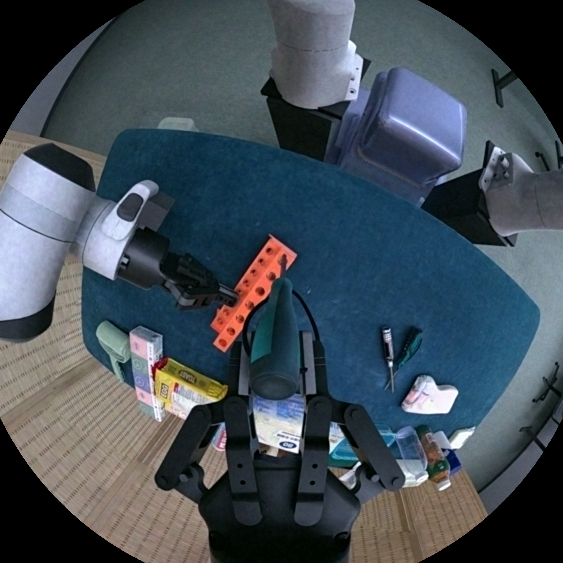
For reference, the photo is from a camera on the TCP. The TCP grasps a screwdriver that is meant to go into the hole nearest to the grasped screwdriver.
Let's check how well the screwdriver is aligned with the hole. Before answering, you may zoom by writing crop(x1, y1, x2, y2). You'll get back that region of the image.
crop(230, 200, 330, 300)
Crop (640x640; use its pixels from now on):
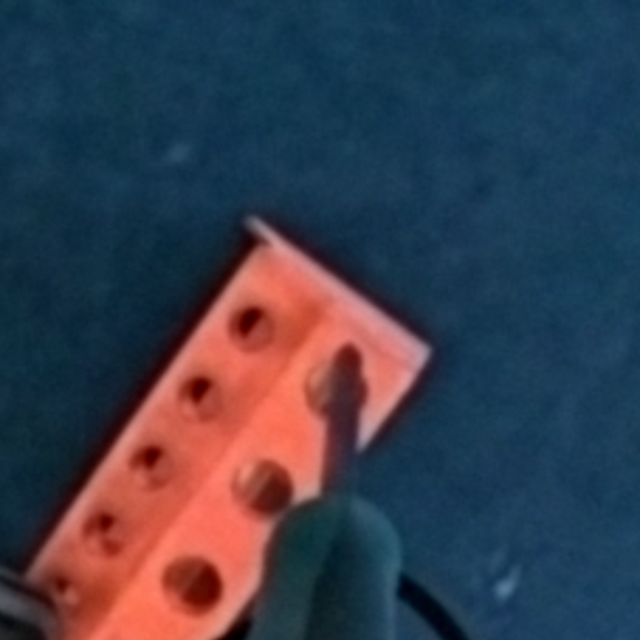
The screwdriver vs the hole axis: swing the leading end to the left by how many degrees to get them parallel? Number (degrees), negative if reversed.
-4
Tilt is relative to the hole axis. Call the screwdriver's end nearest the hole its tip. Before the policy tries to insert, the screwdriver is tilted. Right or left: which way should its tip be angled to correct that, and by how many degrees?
Right, 4 degrees
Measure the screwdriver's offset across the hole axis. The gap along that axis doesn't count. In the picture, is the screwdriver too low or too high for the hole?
It's too high in the picture.
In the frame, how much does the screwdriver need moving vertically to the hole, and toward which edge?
9.3 mm, toward the bottom edge
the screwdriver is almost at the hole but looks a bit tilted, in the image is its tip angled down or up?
its tip is angled up.
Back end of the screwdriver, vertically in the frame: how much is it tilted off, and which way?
14°, down
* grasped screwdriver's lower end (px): (349, 346)
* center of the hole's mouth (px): (335, 392)
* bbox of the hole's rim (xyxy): [304, 361, 366, 422]
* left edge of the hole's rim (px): (304, 391)
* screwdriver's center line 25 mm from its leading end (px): (346, 387)
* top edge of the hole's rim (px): (335, 360)
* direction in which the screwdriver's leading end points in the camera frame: [0.04, -0.41, 0.91]
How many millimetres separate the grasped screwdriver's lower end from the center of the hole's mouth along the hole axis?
Unclear from nearly end-on: about 0 to 15 mm. A side view would help.
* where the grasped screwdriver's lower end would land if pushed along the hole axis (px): (350, 345)
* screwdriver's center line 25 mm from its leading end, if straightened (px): (336, 354)
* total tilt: 15°
